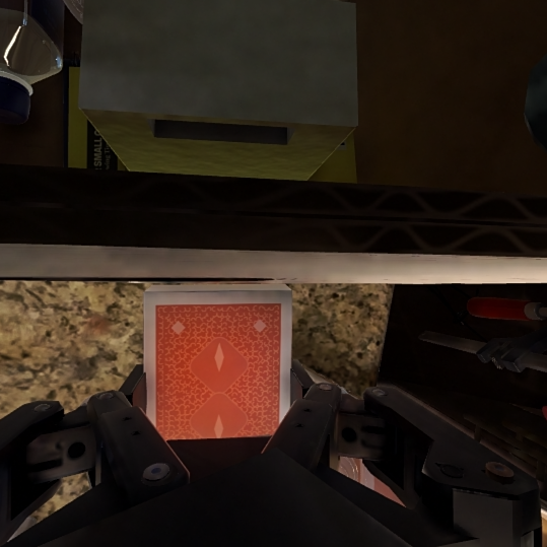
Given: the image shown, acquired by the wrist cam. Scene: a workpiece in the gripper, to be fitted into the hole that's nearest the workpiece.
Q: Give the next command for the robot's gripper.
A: Tilt the workpiece's tail end 8.4° toward the viewer, pivoting on its leading end. Move the workpiece 1.6 mm toward the viewer. Then guide it straight in.

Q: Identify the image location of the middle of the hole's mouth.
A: (222, 132)

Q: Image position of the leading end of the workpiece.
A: (219, 287)

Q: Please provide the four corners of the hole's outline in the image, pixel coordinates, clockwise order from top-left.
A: (146, 118), (296, 127), (287, 145), (154, 137)

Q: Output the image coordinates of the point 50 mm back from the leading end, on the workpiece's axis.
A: (219, 391)

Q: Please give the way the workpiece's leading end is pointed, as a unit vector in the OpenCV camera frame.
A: [0.01, -1.00, -0.06]

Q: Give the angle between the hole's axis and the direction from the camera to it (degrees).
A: 66.2°

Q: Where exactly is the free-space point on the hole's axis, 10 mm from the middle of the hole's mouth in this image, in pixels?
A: (222, 152)

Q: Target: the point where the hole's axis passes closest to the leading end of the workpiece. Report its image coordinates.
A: (220, 287)

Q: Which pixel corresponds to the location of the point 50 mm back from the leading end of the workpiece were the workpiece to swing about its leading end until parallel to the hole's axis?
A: (218, 398)

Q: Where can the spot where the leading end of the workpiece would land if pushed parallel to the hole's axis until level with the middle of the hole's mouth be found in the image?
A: (222, 134)
